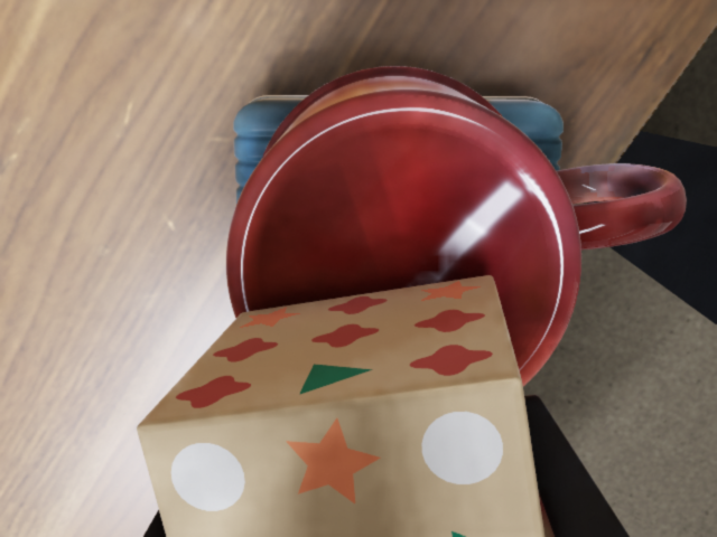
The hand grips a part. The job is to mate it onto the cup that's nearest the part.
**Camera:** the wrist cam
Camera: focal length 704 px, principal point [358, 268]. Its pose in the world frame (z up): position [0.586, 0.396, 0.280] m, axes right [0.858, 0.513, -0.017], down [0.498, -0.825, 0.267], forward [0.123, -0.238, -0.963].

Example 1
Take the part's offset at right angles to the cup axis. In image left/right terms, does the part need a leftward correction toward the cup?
No
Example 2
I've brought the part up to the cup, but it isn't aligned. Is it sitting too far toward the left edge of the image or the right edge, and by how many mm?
The left edge, 6.7 mm
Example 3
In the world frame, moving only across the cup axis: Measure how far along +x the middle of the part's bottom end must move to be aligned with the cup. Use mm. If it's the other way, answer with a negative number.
-12.2
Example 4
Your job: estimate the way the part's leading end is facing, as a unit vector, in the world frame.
[0.10, 0.03, -0.99]
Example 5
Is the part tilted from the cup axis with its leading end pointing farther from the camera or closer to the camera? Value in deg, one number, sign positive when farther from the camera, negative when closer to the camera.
+2
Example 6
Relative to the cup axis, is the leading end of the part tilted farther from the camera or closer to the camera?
Farther
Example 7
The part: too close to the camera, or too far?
Too far
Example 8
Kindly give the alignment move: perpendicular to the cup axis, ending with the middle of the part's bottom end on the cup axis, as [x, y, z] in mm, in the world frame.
[-12.2, 27.8, 0.0]
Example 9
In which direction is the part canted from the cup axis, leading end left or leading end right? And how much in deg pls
Right, 6°
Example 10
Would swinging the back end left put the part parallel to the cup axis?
No
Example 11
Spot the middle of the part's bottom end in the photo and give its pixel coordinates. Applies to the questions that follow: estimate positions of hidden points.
[385, 410]
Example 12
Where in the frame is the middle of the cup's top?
[403, 274]
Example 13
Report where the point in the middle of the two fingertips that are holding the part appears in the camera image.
[360, 427]
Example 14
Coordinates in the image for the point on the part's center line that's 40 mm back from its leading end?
[367, 512]
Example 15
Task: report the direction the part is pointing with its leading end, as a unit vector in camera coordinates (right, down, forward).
[0.12, -0.24, 0.96]
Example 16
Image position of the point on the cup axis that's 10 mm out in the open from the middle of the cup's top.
[405, 287]
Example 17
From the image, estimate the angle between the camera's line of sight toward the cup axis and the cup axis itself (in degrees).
16°
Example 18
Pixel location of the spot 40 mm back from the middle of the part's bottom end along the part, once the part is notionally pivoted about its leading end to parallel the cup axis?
[390, 518]
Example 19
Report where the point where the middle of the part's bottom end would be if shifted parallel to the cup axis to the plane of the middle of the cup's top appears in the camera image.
[385, 396]
